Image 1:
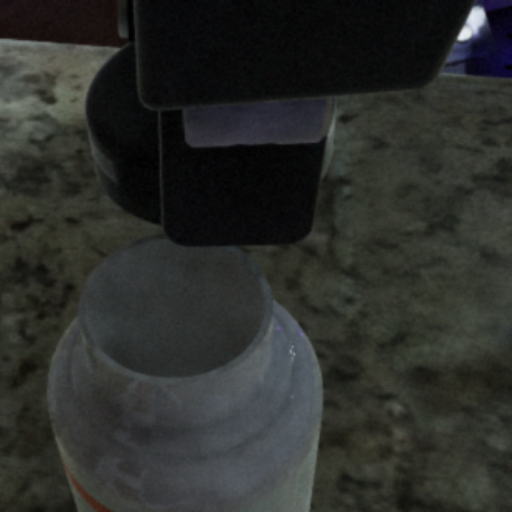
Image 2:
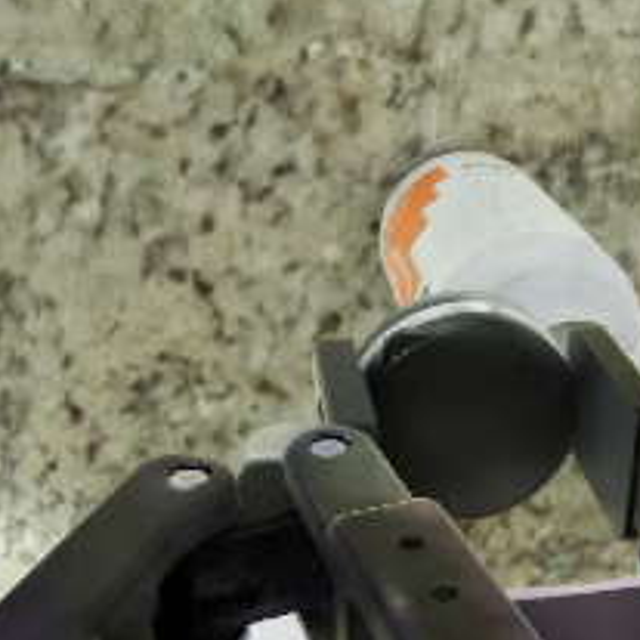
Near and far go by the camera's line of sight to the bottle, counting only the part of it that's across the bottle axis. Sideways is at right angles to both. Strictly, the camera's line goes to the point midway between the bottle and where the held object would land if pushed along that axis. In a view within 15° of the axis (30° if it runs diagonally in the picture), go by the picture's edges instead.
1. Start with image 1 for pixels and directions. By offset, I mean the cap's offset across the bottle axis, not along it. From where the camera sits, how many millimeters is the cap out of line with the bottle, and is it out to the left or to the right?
7.6 mm, to the right

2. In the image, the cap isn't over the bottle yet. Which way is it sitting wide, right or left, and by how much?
Right, 7.6 mm

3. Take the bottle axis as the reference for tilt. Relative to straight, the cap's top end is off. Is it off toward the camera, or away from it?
away

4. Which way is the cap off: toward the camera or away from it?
Away from the camera, 25.5 mm.
